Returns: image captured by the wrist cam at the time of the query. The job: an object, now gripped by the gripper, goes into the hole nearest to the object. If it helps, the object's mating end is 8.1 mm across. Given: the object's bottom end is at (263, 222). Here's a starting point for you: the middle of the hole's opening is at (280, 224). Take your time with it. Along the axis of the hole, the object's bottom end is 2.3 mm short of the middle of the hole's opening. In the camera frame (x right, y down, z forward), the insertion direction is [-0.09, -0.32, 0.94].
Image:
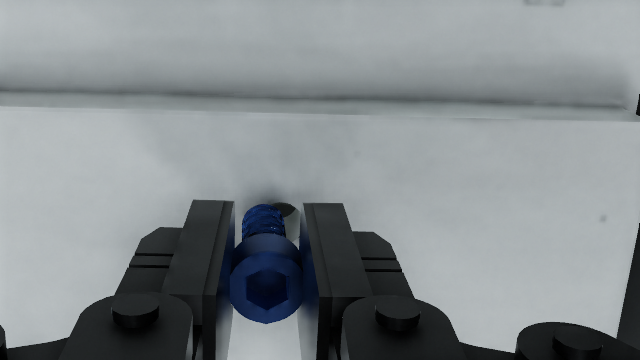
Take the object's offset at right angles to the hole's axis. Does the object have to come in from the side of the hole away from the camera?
No
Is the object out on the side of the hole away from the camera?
No
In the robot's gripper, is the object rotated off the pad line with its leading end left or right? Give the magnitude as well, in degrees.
2° left
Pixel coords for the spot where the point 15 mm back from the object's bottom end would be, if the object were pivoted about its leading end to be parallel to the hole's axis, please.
(264, 254)
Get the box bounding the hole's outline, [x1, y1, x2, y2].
[258, 202, 302, 245]
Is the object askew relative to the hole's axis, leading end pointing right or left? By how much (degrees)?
0°
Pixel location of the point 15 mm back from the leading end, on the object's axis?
(265, 254)
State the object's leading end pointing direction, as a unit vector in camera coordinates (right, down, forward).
[-0.10, -0.32, 0.94]
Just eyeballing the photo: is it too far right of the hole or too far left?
It's too far left.
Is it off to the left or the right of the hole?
left
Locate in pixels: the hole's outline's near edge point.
(278, 203)
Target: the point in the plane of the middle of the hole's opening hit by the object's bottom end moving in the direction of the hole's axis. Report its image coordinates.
(262, 218)
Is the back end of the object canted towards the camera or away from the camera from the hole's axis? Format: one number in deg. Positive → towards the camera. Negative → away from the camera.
0
